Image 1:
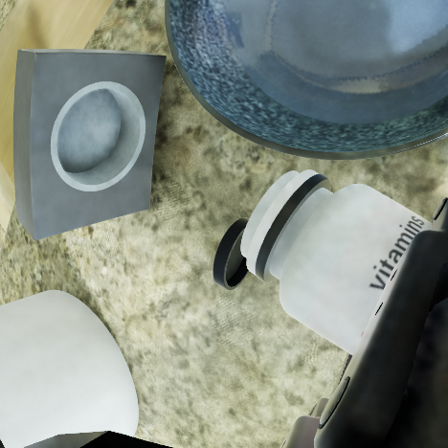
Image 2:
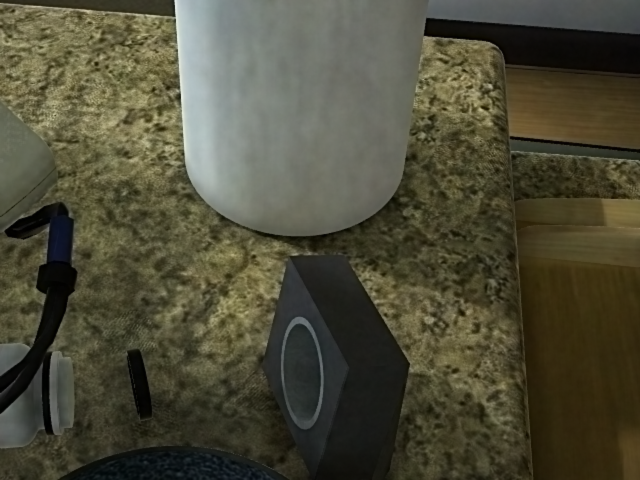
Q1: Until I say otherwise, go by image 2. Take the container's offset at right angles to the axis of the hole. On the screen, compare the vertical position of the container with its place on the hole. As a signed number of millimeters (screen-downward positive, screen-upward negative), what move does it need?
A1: -2.4 mm
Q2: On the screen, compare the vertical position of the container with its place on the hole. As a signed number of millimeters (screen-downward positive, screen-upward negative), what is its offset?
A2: +2.4 mm
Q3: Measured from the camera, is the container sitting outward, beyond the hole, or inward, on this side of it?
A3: Inward
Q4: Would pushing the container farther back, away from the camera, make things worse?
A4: No
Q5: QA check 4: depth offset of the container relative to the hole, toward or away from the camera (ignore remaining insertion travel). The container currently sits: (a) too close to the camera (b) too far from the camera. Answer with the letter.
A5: a
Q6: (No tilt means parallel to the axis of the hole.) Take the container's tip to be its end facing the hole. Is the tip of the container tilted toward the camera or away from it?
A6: toward
